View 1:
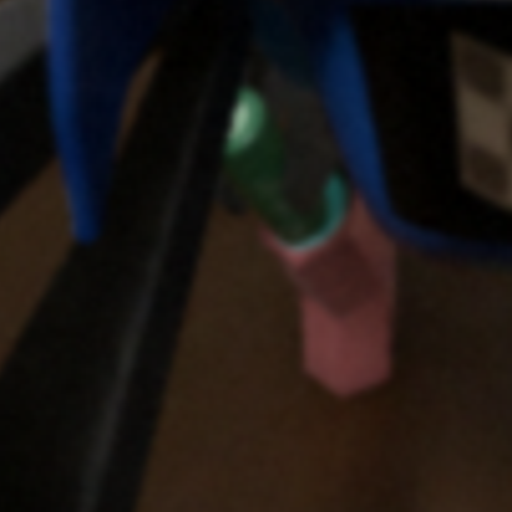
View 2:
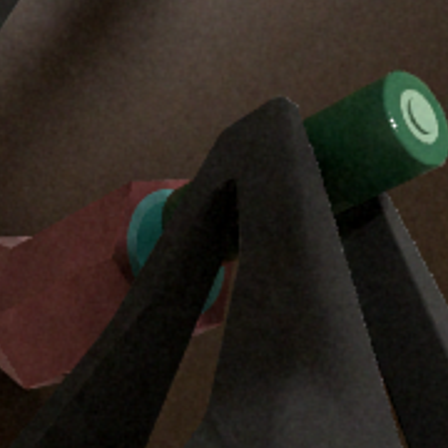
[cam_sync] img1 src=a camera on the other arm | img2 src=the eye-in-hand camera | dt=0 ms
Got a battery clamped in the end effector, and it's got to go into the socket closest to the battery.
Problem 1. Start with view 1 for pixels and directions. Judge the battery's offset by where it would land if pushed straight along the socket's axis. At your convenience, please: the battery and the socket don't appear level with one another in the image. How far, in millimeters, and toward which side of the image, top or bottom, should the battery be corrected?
Toward the top, 3.3 mm
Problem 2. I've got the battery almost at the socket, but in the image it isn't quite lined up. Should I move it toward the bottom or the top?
top
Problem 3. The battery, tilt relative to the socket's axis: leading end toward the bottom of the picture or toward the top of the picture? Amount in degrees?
1 degree up
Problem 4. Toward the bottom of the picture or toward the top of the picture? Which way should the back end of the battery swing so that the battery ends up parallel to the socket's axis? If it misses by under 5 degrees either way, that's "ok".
ok
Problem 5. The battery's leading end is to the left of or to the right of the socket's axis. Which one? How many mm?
0.6 mm left
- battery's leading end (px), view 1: (301, 214)
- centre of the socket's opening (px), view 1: (308, 203)
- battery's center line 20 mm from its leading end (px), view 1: (274, 179)
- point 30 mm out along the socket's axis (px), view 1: (270, 147)
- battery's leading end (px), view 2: (192, 230)
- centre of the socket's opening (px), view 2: (177, 251)
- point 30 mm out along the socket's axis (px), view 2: (305, 190)
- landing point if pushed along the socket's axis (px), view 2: (184, 234)
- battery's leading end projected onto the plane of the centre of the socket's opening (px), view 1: (303, 218)
